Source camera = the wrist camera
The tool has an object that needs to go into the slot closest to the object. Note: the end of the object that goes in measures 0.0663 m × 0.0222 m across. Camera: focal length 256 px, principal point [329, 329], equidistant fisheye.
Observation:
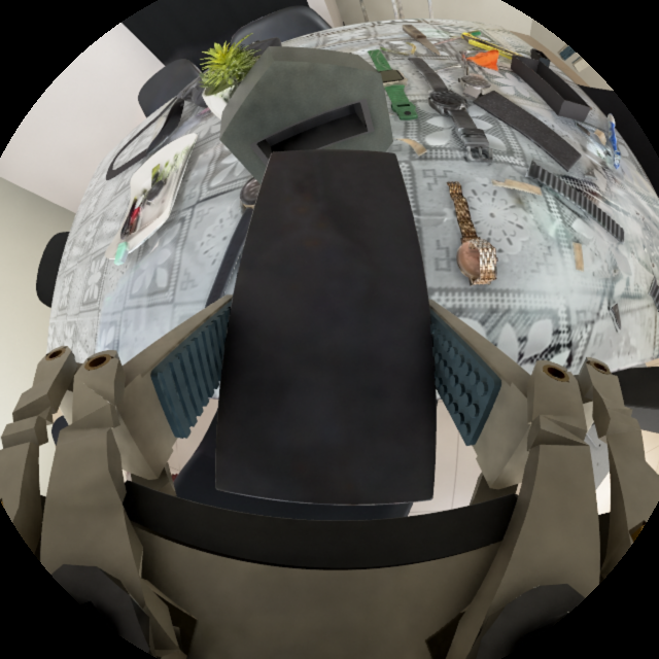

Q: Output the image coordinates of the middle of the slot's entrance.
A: [313, 134]
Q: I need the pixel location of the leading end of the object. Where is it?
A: [333, 165]
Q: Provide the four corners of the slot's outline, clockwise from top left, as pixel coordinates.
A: [256, 143], [360, 101], [368, 131], [274, 167]
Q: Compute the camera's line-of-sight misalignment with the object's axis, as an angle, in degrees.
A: 34°
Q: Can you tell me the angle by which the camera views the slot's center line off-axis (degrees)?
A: 35°
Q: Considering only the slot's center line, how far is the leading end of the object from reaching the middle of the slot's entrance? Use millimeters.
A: 40 mm
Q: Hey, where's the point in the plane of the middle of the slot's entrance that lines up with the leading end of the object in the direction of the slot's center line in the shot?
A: [318, 129]
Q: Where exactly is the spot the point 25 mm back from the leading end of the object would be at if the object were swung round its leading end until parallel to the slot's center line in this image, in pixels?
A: [345, 195]
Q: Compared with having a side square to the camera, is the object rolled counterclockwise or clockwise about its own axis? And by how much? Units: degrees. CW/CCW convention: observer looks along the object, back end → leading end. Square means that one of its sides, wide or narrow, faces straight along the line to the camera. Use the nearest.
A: counterclockwise, 3°
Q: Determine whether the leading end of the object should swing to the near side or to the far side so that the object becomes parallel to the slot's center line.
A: near side
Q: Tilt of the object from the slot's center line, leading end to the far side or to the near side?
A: far side
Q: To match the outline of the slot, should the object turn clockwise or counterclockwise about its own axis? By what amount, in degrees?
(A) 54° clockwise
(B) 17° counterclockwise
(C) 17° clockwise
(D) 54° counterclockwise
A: B
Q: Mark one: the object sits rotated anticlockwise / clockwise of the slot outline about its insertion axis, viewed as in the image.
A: clockwise
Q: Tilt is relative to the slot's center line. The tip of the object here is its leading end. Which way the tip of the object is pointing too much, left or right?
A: It points too much to the right.
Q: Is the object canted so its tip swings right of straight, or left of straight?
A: Right
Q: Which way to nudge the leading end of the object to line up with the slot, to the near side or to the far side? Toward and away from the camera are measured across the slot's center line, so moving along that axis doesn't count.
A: far side
